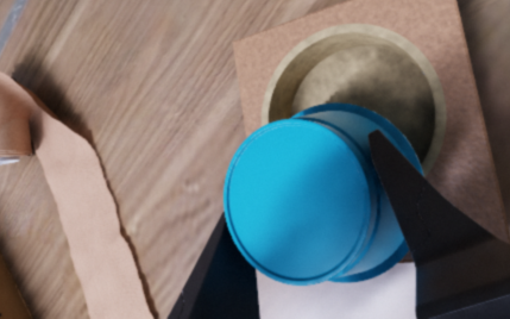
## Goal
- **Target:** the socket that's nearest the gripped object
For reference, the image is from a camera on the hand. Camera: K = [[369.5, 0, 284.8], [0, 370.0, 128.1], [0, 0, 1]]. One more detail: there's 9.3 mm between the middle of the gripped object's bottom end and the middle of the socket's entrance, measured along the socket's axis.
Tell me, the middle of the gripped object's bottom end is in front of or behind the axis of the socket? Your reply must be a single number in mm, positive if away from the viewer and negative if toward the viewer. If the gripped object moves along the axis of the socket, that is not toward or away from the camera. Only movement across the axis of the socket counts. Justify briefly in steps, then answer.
Leading end at x=333, y=190, socket at x=343, y=117
Gap along the axis ≈ 9.3 mm
Pushed straight in, it lands at x=340, y=188
Its miss has a component of 6.5 px away from the viewer
Scale that way ≈ 2.11 px/mm
Offset = 6.5 / 2.11 = 3.1 mm
So: 3.1
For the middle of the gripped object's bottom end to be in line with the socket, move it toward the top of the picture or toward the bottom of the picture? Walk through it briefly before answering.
Leading end at x=333, y=190, socket at x=343, y=117
Gap along the axis ≈ 9.3 mm
Pushed straight in, it lands at x=340, y=188
Its miss has a component of 70.1 px toward the bottom of the picture
Scale that way ≈ 2.2 px/mm
Offset = 70.1 / 2.2 = 31.9 mm
So: Up
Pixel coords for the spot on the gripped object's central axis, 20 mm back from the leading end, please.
x=315, y=194
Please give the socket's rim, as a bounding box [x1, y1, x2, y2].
[268, 32, 435, 204]
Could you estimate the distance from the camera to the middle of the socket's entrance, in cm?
17.2 cm
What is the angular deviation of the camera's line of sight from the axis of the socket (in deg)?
18
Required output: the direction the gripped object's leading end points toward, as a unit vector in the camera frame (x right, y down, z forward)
[0.47, 0.07, 0.88]
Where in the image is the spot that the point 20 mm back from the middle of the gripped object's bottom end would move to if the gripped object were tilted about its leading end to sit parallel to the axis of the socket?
x=317, y=195
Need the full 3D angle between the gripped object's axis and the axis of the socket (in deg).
2
